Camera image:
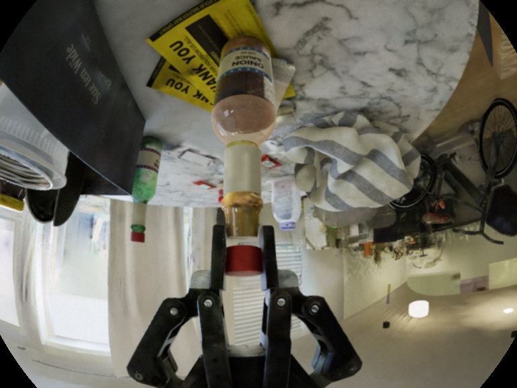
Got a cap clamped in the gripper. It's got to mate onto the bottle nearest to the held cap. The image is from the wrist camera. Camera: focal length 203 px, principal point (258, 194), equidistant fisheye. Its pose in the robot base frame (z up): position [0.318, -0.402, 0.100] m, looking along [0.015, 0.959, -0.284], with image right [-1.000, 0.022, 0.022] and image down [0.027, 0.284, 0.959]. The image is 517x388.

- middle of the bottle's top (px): (242, 237)
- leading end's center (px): (242, 250)
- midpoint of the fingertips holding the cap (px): (242, 229)
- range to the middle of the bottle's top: 12.3 cm
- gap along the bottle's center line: 0.008 m
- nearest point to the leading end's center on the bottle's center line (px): (242, 250)
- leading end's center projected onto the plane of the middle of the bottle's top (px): (242, 237)
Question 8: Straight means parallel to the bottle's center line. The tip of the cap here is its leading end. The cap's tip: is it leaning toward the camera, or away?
away
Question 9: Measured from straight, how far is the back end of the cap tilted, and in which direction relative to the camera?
15°, toward the camera
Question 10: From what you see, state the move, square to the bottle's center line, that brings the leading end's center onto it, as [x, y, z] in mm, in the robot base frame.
[-0.4, -1.6, 0.0]
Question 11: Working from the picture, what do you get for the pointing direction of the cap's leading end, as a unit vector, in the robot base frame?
[0.03, 0.26, -0.97]
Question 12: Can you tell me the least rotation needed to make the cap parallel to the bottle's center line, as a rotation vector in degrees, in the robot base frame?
[-15, 2, 0]
